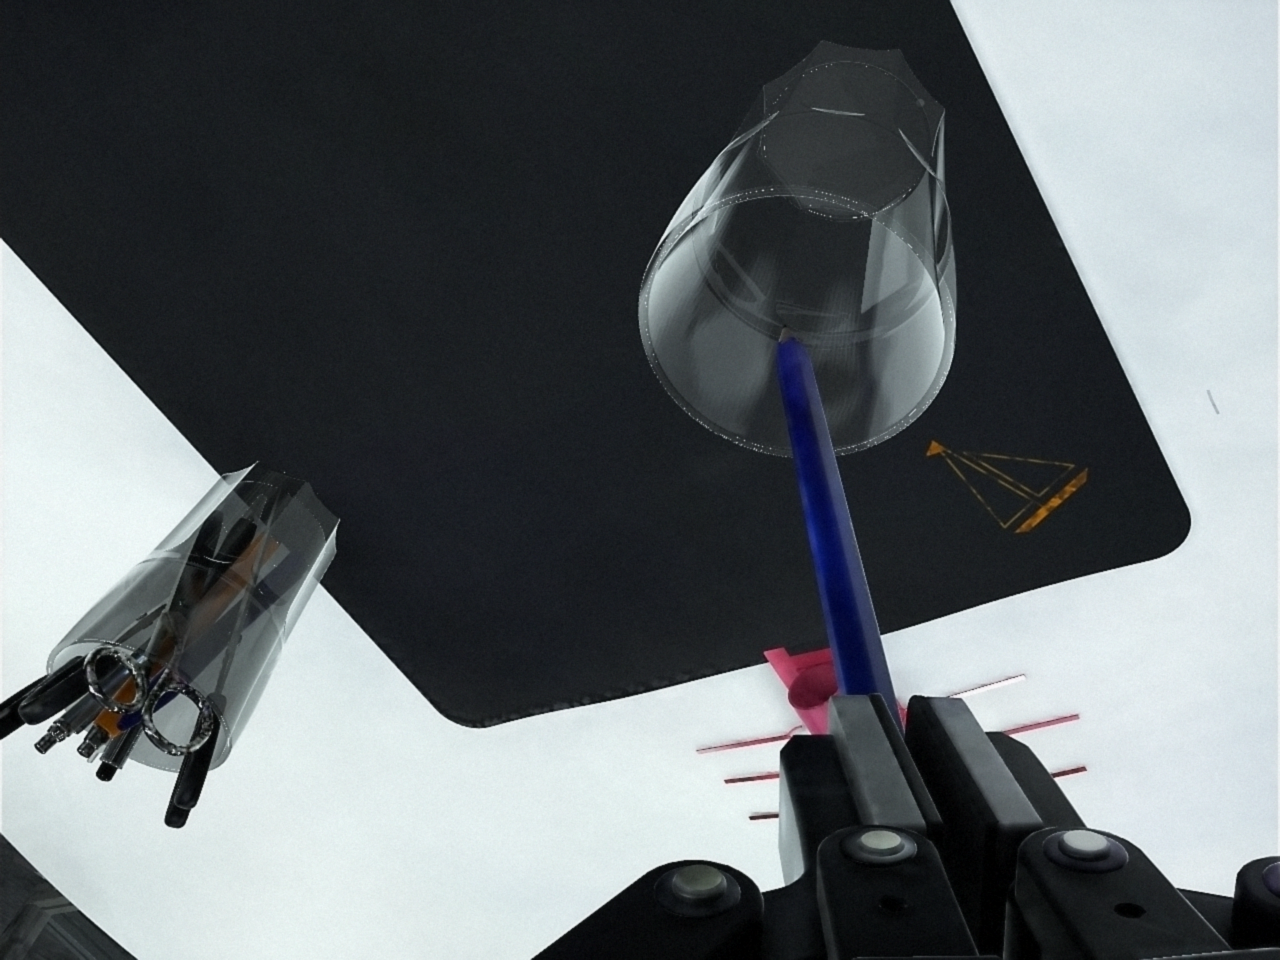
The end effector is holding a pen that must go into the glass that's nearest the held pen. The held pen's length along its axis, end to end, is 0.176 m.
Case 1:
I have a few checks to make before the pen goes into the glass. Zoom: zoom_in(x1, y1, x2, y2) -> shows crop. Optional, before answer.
zoom_in(490, 0, 1040, 550)
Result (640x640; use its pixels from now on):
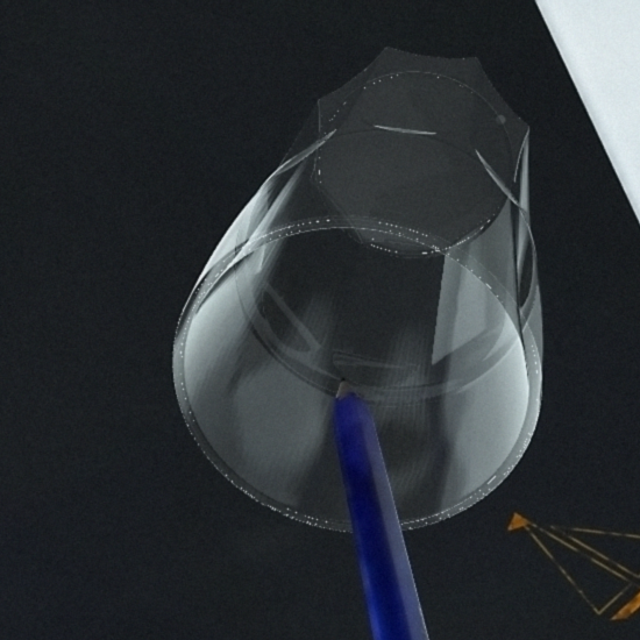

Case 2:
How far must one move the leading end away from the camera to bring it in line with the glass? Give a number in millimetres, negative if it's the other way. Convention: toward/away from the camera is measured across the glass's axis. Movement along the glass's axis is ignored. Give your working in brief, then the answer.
Leading end at (342, 378), glass at (351, 388)
Gap along the axis ≈ 4.2 mm
Pushed straight in, it lands at (345, 367)
Its miss has a component of 18.4 px closer to the camera
Scale that way ≈ 4.04 px/mm
Offset = 18.4 / 4.04 = 4.6 mm
=> +4.6

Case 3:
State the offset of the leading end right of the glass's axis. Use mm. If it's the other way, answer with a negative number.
-2.2

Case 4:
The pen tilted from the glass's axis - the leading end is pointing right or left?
Left

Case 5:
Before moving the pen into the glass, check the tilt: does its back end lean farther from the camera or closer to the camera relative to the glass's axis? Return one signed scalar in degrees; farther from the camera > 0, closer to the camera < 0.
-12

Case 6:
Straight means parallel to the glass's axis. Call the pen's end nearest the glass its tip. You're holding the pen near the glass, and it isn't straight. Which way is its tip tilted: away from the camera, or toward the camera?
away
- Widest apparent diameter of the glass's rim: 348 px
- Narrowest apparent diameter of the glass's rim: 292 px
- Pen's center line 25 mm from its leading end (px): (354, 429)
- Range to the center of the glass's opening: 31.3 cm
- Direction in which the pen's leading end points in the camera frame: [0.01, -0.50, 0.87]
